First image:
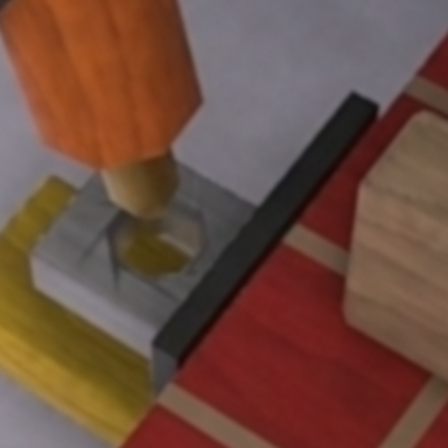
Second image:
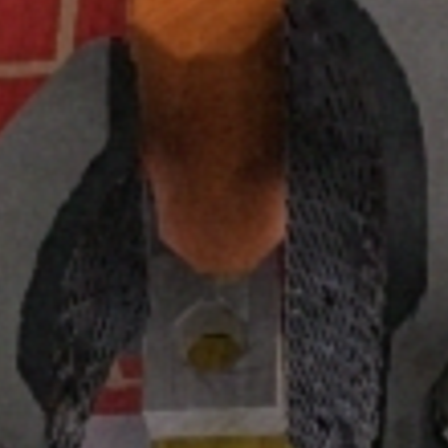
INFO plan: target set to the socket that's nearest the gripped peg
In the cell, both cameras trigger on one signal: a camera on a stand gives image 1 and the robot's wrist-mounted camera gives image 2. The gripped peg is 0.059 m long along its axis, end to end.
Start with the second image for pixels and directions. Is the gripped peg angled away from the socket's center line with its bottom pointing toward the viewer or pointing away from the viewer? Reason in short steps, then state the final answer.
If it were straight, the gripped peg would be seen about 30° from end-on
It's seen about 22° from end-on
Its rear end leans 30 - 22 = 8° toward the viewer, so its bottom points away from the viewer
=> Away

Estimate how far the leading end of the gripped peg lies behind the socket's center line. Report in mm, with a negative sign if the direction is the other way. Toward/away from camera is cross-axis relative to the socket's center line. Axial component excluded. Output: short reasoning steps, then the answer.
The second image: bottom at (227, 271), socket at (210, 337)
The first image: bottom at (151, 204), socket at (156, 236)
Let g be the gap along the axis, d the offset away from the second image's camera, and s the offset to the right in the second image
s ≈ 3.4 mm
In the second image it looks 6.6 mm out along the axis: 0.47 g + 0.88 d - 0.02 s = 6.6
In the first image it looks 2.8 mm out along the axis: 0.5 g - 0.39 d - 0.77 s = 2.8
Solving: g = 11.8 mm, d = 1.3 mm
=> 1.3
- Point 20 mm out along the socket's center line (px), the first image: (152, 116)
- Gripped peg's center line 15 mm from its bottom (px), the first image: (119, 104)
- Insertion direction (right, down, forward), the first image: [0.15, 0.47, 0.87]
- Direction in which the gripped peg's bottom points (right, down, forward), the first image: [0.30, 0.49, 0.82]
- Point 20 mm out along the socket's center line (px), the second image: (191, 249)
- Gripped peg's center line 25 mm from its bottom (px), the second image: (220, 173)
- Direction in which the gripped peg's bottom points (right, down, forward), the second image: [0.05, 0.61, 0.79]
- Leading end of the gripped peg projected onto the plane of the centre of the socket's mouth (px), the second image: (236, 322)
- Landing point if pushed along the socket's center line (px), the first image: (153, 271)

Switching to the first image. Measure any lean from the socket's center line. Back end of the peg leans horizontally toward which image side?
Left

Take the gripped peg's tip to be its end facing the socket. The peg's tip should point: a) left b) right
a
